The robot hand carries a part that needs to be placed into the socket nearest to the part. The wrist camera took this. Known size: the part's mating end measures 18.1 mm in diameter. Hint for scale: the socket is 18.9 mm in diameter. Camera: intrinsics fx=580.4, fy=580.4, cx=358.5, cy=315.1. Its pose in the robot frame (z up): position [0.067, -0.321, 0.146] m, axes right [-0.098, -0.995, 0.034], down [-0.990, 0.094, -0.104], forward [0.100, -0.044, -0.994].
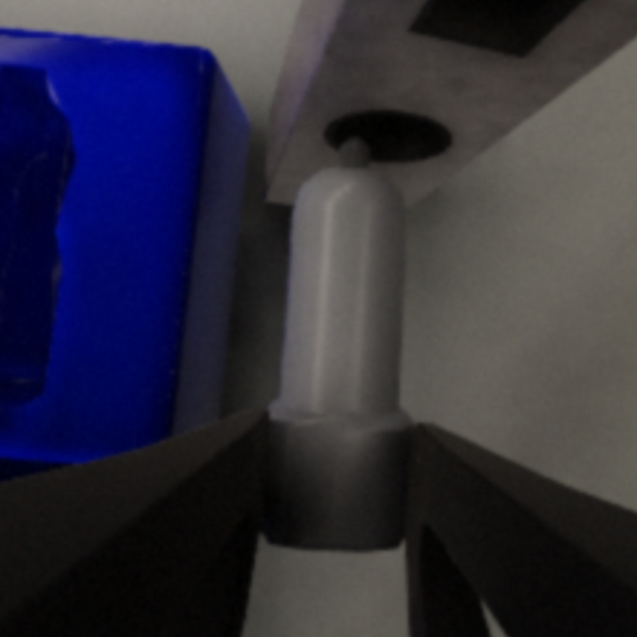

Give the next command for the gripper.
Swing the part's back end 5.0° to the near side, pivoting on its leading end. Shift the part 5.3 mm right and 7.5 mm to the far side. Then push it straight in.
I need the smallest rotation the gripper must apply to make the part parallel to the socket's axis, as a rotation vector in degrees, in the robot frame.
[1, 5, 0]
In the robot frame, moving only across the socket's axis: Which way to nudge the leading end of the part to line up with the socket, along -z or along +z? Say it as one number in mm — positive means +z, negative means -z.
-7.4
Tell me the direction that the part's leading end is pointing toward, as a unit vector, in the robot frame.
[0.98, -0.15, 0.09]
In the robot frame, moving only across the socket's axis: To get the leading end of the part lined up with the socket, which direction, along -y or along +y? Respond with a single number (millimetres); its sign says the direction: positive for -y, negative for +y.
5.5
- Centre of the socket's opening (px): [387, 139]
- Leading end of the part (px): [355, 138]
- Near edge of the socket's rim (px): [390, 114]
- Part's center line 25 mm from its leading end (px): [346, 296]
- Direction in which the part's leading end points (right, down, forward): [0.06, -1.00, 0.02]
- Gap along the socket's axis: 3.4 mm
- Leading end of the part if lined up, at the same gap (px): [386, 158]
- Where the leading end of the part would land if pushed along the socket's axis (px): [356, 118]
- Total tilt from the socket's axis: 5.0°
